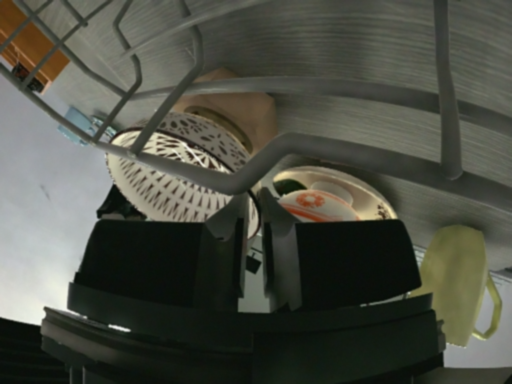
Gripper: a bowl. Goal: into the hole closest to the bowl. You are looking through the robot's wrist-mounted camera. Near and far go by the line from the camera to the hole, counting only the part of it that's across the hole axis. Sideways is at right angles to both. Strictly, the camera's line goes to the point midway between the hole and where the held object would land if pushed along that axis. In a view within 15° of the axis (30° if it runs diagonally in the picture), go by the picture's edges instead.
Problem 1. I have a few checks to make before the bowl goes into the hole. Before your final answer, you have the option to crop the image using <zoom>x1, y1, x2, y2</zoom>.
<zoom>130, 80, 280, 230</zoom>
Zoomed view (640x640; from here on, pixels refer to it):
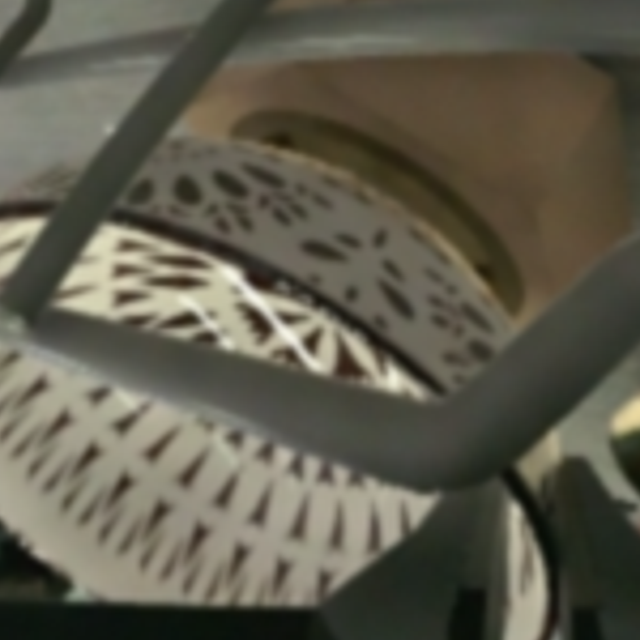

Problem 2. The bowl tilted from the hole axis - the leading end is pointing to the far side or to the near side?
Far side

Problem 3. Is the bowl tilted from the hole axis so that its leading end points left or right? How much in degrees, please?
Left, 1°

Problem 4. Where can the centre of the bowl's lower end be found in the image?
(341, 266)

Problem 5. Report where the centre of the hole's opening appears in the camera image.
(370, 227)

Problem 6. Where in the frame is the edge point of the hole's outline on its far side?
(343, 268)

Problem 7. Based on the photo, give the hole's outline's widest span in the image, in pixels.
281 px

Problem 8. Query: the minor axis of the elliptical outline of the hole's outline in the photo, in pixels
112 px

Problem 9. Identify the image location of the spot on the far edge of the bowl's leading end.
(299, 333)

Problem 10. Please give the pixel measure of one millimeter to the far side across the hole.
2.0

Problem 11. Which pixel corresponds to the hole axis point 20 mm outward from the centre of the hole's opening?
(316, 310)

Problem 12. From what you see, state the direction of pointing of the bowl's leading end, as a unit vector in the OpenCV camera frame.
[0.26, -0.76, 0.60]

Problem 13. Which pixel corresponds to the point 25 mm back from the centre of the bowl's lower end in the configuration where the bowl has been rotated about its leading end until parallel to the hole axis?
(272, 375)

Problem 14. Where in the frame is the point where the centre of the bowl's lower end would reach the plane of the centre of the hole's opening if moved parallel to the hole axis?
(368, 225)
